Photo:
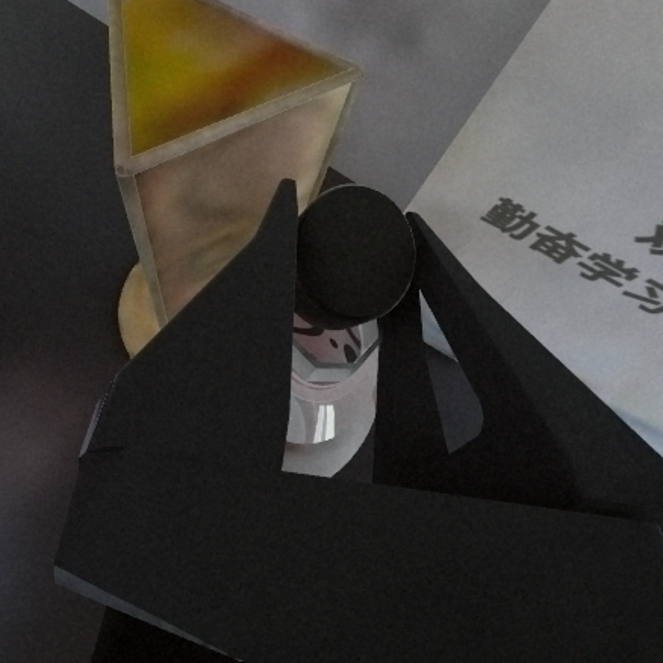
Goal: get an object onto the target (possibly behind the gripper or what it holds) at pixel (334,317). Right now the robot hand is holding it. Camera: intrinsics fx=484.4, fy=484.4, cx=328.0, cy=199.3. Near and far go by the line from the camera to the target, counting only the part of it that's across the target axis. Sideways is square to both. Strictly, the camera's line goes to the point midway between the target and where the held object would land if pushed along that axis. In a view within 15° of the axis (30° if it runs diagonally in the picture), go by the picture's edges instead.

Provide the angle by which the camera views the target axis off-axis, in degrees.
24°

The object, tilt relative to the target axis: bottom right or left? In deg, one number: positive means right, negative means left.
-11

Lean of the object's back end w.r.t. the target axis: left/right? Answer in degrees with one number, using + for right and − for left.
+11

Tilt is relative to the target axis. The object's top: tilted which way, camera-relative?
Toward the camera.

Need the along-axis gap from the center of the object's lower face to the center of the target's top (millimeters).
8 mm

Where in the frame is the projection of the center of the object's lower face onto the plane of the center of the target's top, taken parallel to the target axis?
(328, 276)

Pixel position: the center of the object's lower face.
(335, 264)

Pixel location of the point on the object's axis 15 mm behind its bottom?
(356, 251)

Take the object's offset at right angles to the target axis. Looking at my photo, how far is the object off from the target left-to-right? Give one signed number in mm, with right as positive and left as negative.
-7 mm

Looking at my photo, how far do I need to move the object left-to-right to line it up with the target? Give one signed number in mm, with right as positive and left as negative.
+7 mm

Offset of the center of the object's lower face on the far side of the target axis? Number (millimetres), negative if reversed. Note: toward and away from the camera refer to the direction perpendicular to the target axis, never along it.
+9

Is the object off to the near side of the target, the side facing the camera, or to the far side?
far

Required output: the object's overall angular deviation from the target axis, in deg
15°
